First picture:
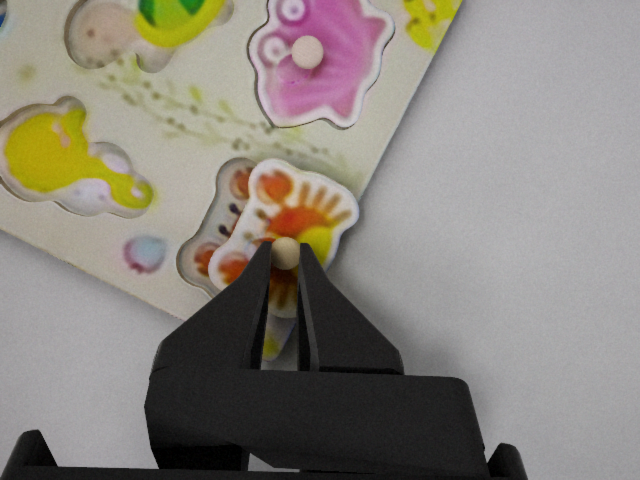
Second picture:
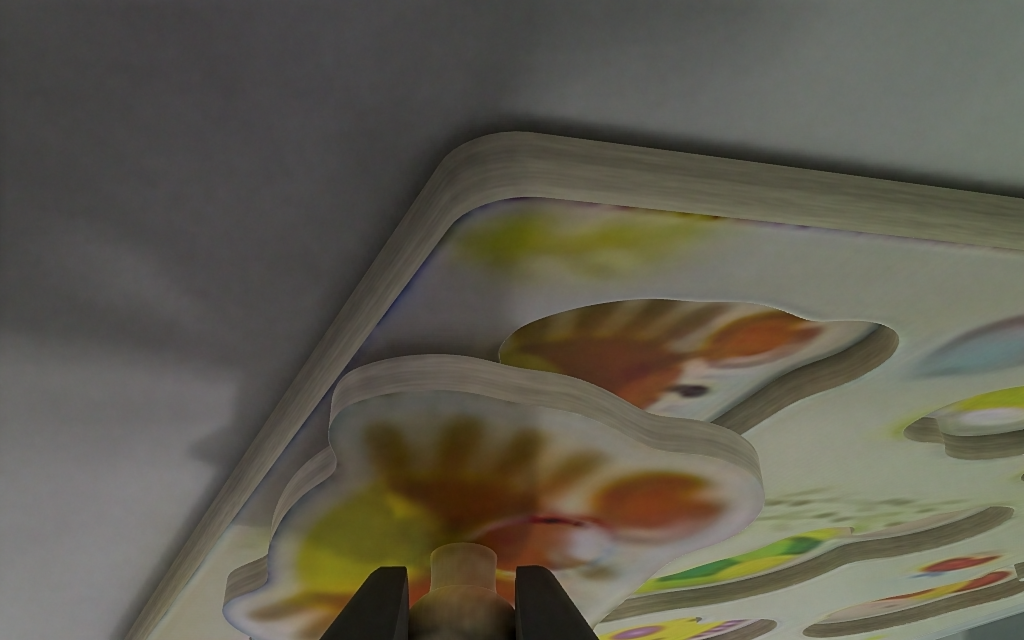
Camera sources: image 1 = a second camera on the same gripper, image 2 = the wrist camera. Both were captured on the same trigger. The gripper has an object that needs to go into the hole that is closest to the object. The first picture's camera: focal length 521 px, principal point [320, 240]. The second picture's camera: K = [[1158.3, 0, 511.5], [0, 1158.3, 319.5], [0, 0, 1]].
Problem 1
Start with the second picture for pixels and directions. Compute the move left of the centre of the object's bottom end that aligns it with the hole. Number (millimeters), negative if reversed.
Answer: -16.1
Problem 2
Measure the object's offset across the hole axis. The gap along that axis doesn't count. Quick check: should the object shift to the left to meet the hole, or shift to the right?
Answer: It should shift to the right.
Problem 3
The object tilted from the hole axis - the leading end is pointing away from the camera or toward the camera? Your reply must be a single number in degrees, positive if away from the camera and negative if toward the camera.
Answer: +14
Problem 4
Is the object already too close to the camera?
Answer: Yes
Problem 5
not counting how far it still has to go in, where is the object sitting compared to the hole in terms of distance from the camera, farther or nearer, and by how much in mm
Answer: nearer, 1.2 mm
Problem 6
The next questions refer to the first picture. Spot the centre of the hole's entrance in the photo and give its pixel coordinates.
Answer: [245, 236]
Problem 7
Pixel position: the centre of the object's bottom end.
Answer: [282, 239]
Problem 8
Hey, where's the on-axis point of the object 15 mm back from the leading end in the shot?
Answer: [282, 251]
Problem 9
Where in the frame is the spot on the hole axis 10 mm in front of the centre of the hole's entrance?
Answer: [240, 237]
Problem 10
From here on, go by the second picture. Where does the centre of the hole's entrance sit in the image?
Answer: [611, 427]
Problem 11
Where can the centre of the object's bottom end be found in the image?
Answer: [476, 533]
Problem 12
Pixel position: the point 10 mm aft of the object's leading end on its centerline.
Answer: [475, 622]
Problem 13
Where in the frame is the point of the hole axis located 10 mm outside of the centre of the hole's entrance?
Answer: [627, 515]
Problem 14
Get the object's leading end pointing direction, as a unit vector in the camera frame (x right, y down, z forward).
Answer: [-0.01, -0.78, 0.62]
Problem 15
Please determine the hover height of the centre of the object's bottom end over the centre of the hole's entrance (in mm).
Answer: 9.7 mm
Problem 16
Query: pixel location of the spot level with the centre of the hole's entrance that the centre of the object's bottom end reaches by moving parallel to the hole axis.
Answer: [465, 446]
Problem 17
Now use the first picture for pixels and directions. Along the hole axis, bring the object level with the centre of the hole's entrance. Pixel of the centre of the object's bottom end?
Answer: [285, 237]
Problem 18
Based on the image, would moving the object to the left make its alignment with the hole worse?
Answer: No
